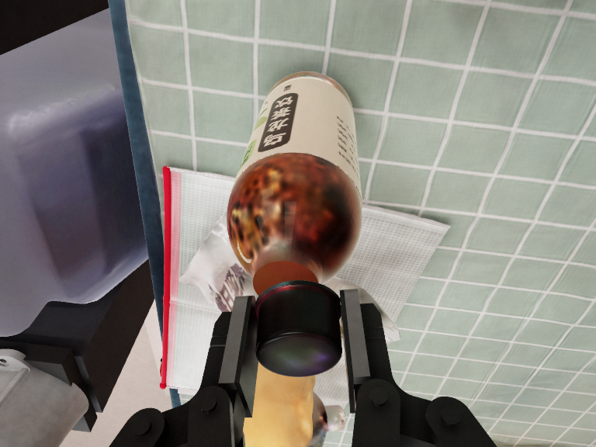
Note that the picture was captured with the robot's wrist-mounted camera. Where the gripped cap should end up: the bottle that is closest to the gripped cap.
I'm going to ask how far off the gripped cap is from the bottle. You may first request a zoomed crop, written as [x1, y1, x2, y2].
[220, 220, 360, 360]
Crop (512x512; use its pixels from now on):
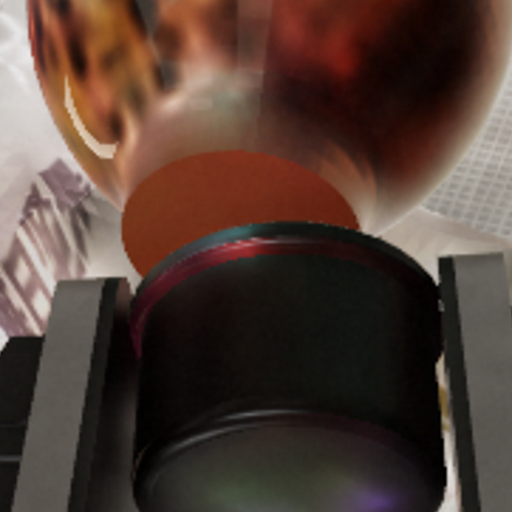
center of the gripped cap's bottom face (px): (287, 322)
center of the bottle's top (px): (241, 240)
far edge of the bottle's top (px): (233, 322)
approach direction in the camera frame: [0.07, -0.60, 0.79]
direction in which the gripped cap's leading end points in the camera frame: [-0.01, -0.67, 0.74]

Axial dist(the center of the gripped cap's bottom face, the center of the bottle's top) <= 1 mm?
no
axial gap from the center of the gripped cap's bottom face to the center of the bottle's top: 7.6 mm
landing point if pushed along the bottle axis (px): (292, 269)

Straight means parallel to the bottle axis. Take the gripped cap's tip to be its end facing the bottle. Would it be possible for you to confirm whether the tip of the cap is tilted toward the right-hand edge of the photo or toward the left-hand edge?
It is tilted toward the left-hand edge.

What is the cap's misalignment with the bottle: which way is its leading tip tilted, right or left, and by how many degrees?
Left, 5 degrees

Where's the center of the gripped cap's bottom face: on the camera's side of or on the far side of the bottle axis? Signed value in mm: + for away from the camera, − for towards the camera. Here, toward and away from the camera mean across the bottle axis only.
3.6

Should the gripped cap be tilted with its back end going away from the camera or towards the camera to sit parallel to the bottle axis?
towards

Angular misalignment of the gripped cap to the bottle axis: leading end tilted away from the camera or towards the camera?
towards
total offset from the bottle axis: 6.9 mm
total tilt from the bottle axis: 7°
